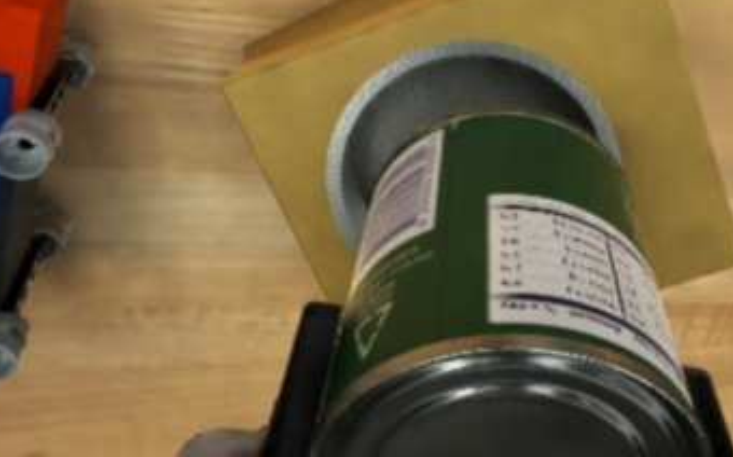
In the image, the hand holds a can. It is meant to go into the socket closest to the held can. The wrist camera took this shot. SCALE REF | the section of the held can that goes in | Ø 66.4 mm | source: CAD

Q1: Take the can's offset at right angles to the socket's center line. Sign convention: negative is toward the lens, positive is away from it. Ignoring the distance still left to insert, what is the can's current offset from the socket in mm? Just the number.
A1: 6.3

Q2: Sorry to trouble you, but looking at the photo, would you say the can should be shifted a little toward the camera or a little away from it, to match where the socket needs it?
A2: toward

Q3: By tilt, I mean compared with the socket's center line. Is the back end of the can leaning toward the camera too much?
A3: No

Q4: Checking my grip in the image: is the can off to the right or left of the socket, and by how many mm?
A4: Right, 7.1 mm
